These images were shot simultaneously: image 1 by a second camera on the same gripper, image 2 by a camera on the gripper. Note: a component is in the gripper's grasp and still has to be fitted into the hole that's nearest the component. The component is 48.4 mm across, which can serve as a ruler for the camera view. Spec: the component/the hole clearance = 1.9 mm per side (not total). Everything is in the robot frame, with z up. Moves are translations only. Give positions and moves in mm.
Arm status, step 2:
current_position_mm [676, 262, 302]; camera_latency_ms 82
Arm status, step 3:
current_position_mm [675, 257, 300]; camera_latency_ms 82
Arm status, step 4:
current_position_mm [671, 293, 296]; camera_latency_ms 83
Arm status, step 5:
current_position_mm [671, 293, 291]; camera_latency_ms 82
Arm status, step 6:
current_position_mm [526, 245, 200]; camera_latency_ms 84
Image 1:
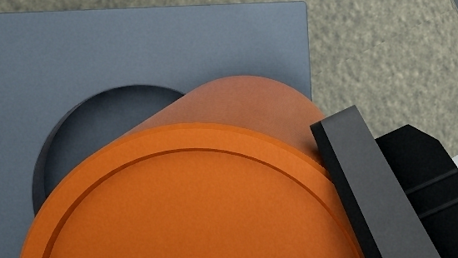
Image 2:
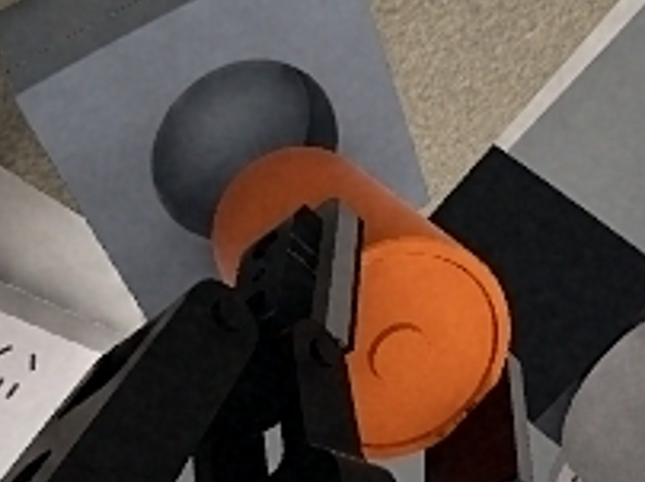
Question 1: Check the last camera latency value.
84 ms
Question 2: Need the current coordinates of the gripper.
[526, 245, 200]
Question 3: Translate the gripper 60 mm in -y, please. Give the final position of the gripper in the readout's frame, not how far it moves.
[526, 185, 200]
